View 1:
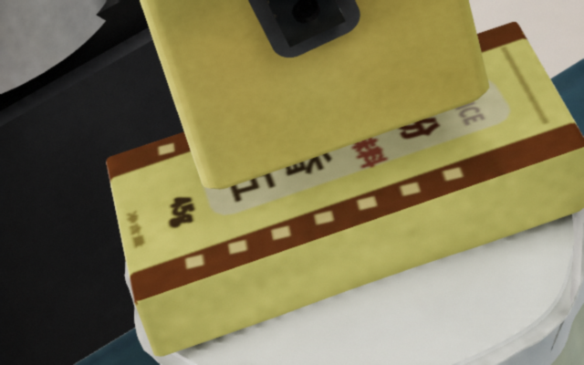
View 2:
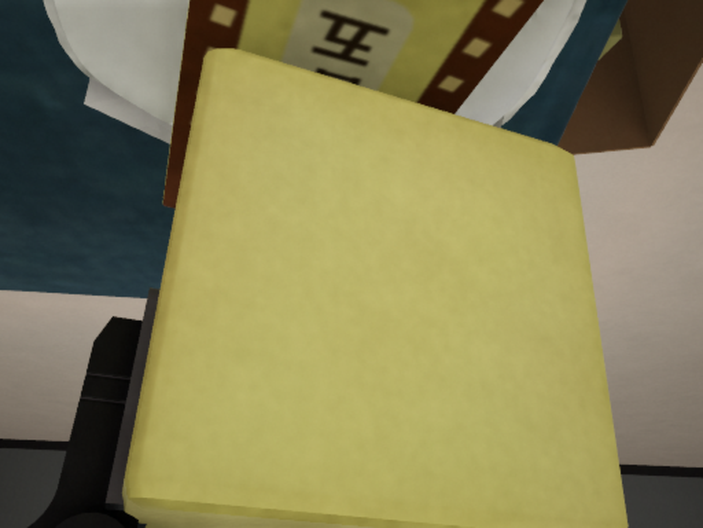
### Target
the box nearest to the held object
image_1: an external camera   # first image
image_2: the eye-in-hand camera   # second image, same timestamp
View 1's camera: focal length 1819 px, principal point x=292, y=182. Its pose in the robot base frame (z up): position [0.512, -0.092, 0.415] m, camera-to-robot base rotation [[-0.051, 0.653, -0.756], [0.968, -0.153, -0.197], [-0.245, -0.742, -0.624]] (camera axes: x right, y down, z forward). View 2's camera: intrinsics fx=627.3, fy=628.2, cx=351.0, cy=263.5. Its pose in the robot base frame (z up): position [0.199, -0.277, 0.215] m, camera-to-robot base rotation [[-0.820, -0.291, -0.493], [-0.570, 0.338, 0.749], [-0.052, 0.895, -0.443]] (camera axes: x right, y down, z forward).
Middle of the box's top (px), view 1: x=334, y=152
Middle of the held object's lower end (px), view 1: x=318, y=71
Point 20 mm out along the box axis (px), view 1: x=316, y=94
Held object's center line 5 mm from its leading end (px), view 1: x=313, y=56
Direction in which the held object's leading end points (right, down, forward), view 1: [0.25, 0.74, 0.63]
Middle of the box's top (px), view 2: x=312, y=110
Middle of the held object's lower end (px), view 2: x=345, y=196
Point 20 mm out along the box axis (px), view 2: x=304, y=183
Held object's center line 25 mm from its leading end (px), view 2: x=338, y=298
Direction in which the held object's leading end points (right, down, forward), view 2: [0.05, -0.89, 0.45]
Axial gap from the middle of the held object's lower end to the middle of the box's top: 19.3 mm
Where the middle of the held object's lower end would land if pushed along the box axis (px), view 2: x=350, y=128
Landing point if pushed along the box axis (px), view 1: x=335, y=127

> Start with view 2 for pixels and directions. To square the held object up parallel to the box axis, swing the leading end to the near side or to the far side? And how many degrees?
0 degrees

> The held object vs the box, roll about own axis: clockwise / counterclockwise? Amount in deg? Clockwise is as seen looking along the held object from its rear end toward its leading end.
1 degree counterclockwise

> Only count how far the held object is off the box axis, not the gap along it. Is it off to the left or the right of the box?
right

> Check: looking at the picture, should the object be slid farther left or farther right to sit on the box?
Farther left

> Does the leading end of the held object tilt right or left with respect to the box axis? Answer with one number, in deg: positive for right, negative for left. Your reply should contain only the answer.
0

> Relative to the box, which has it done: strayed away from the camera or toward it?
away
